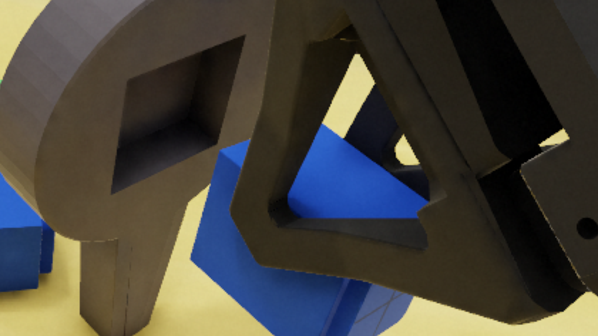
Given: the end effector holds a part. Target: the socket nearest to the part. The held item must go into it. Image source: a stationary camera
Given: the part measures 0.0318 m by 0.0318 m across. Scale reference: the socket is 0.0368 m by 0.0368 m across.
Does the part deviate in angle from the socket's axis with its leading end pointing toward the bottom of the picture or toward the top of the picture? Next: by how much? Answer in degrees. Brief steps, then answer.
Leading end at (252, 187)
30 mm back along its center line: (345, 264)
If it were straight, that would be at (343, 270)
The difference has a component of 6.1 px toward the top of the picture
At about 4.5 px/mm, that's 6.1 / 4.5 = 1.4 mm
Its rear end leans asin(1.4 / 30) = 3° that way, so its leading end points toward the bottom of the picture
So: down, 3°
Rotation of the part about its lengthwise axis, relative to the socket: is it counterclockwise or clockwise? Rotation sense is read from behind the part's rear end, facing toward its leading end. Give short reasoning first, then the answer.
Across its leading end, its midline runs from (236, 238) to (269, 132)
Matched to the socket, that would run from (241, 235) to (263, 134)
So it's rolled about 7° clockwise
So: clockwise
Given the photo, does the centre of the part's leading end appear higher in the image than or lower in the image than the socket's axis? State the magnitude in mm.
lower, 0.8 mm
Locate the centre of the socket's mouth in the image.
(177, 115)
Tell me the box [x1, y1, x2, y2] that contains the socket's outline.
[110, 33, 246, 195]
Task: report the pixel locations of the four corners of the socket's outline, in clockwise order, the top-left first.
(127, 79), (246, 33), (217, 144), (110, 195)
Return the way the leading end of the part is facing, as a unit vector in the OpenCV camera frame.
[-0.70, -0.59, 0.40]
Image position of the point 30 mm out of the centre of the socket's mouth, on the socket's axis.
(260, 191)
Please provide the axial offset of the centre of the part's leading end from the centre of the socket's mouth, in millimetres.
28.2 mm
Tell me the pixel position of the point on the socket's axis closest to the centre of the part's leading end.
(255, 186)
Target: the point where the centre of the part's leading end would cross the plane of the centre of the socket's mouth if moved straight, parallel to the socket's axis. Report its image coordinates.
(173, 116)
